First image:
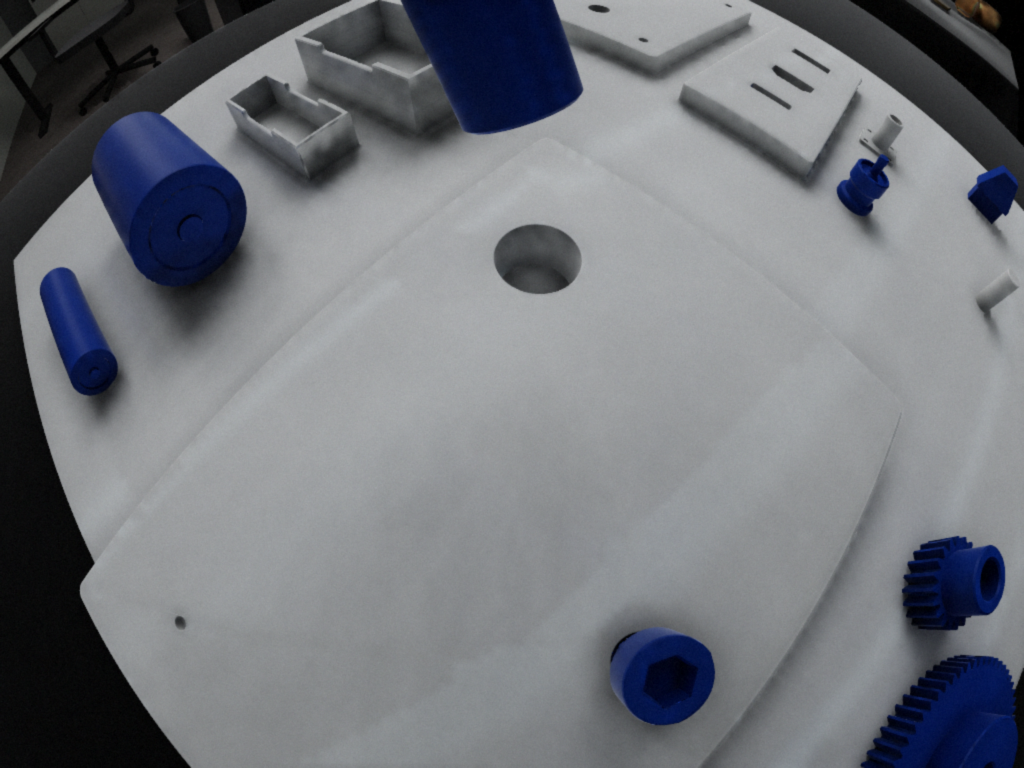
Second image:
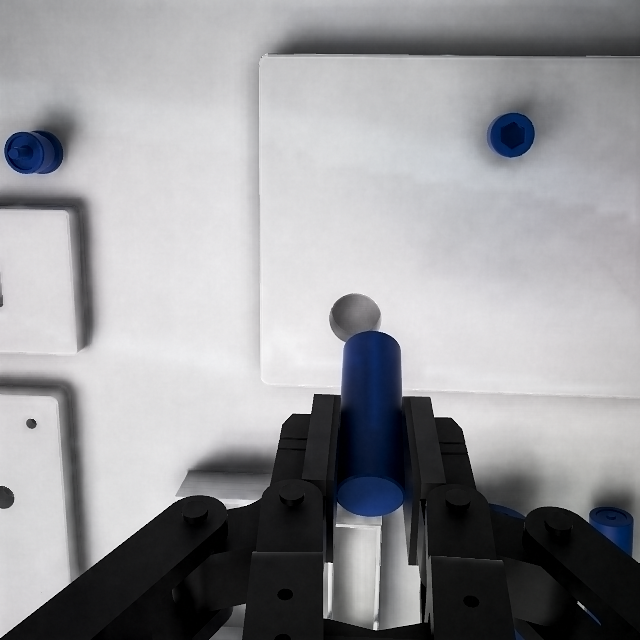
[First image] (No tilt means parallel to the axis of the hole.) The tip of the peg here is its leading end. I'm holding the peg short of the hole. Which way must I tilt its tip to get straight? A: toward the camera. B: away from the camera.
B

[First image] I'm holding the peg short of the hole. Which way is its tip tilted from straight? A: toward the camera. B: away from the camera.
A

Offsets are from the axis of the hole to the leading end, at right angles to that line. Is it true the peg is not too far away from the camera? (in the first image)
Yes

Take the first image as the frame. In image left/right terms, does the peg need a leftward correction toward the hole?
No

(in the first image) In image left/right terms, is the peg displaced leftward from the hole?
Yes

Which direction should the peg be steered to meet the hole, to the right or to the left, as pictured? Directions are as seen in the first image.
It should be steered to the right.

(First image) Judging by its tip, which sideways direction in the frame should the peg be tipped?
Left
